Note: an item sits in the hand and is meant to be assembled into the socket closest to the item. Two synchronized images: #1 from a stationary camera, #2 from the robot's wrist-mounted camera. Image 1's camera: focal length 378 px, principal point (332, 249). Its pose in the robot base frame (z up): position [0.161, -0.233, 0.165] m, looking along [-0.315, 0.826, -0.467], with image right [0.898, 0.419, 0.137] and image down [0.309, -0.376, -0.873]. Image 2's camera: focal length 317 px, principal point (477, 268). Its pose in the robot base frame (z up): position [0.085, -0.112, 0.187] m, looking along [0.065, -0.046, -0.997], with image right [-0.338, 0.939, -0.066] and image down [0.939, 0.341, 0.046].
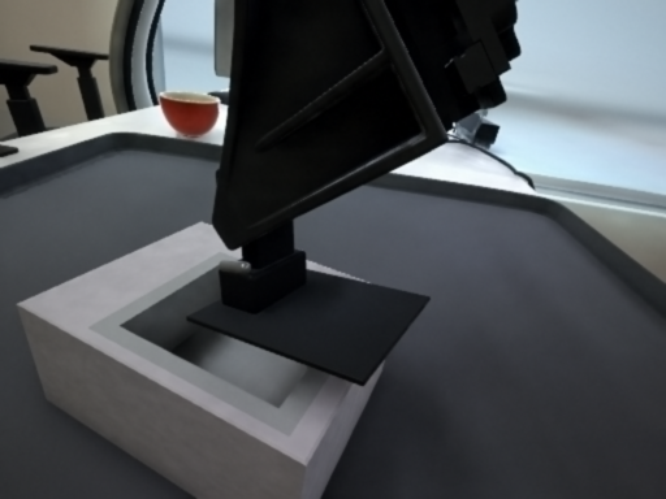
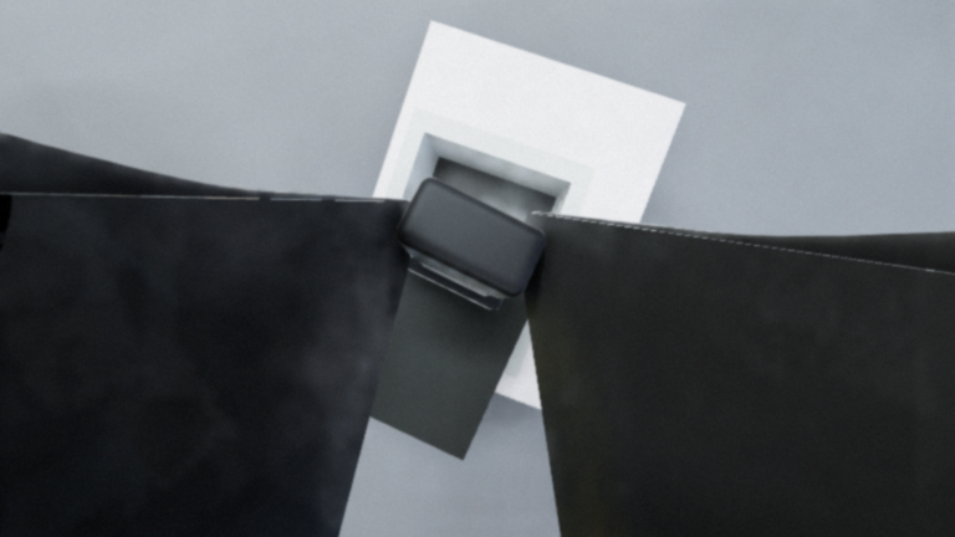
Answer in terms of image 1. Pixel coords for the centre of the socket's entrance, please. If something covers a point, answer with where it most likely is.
(245, 318)

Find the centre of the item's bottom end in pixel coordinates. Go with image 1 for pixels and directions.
(314, 310)

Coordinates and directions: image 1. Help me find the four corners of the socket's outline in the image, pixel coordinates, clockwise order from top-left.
(118, 325), (223, 261), (350, 311), (278, 408)

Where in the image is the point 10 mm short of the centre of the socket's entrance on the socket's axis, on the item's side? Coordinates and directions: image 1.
(245, 299)

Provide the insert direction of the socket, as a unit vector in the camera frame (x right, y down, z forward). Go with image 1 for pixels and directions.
[-0.14, 0.87, 0.47]

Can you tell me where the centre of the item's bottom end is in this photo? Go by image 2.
(431, 325)

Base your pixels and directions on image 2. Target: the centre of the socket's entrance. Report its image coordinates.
(466, 243)

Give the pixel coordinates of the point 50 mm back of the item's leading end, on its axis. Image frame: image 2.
(416, 343)

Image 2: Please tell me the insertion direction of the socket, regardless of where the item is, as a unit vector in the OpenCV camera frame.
[0.07, -0.05, 1.00]

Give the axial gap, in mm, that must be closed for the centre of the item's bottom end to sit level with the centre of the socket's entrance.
18 mm

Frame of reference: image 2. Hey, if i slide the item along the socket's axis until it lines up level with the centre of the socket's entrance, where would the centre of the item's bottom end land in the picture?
(440, 315)

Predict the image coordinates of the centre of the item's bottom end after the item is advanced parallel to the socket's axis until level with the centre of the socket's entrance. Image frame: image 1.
(309, 346)

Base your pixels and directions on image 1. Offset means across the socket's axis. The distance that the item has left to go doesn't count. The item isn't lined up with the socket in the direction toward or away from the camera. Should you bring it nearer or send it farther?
Farther

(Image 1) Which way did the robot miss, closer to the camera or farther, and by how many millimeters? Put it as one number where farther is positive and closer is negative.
-15 mm

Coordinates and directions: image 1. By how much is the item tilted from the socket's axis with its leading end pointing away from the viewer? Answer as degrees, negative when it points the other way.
-10

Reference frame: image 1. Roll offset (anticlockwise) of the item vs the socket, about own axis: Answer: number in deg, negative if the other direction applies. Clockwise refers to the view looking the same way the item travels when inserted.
-6

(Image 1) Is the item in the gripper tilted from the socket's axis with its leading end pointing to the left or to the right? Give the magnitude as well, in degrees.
Right, 7°

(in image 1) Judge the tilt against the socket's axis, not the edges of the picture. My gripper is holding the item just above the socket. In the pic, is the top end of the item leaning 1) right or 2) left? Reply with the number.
2

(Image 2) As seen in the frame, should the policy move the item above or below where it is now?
Above
